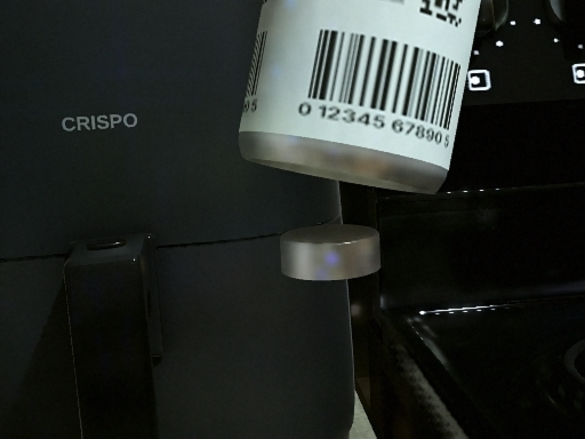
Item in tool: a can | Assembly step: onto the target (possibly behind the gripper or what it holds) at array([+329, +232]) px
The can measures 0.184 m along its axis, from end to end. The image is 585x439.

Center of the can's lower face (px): (338, 176)
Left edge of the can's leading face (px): (240, 158)
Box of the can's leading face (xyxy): [240, 157, 437, 194]
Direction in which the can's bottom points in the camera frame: [-0.18, 0.98, 0.02]
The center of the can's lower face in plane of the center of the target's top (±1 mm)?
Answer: No
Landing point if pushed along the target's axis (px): (341, 235)
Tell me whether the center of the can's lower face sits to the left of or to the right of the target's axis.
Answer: Right
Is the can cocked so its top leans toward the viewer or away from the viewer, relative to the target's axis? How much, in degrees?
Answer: Away, 9°
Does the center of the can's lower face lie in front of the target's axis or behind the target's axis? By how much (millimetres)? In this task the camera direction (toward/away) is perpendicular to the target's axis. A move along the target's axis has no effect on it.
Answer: In front, 5.3 mm
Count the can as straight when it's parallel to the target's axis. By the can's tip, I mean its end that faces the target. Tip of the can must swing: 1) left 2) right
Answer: 2
